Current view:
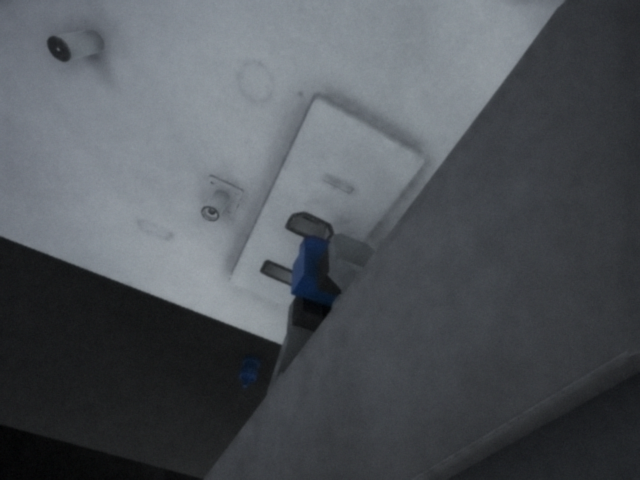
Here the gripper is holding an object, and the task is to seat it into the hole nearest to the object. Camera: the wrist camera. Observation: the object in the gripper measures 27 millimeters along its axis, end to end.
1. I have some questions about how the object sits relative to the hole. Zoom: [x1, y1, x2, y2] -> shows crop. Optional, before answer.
[250, 160, 400, 310]
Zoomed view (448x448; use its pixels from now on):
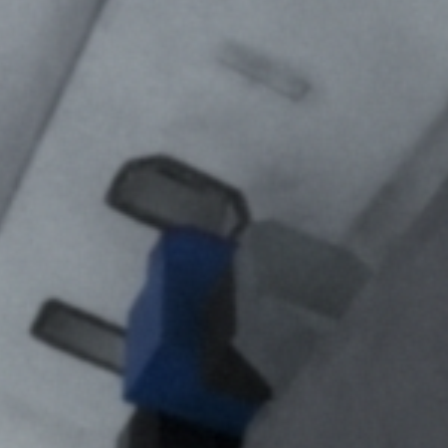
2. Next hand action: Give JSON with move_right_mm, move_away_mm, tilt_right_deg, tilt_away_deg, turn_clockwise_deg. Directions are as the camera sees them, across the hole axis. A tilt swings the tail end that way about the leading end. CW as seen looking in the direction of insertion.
{"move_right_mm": -6.3, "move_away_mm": 4.1, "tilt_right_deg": -7, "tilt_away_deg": -1, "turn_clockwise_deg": 0}
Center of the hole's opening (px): (183, 203)
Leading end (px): (214, 256)
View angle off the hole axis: 37°
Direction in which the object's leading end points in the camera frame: [-0.01, -0.65, 0.76]
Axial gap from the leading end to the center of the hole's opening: 17 mm
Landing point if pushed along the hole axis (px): (226, 191)
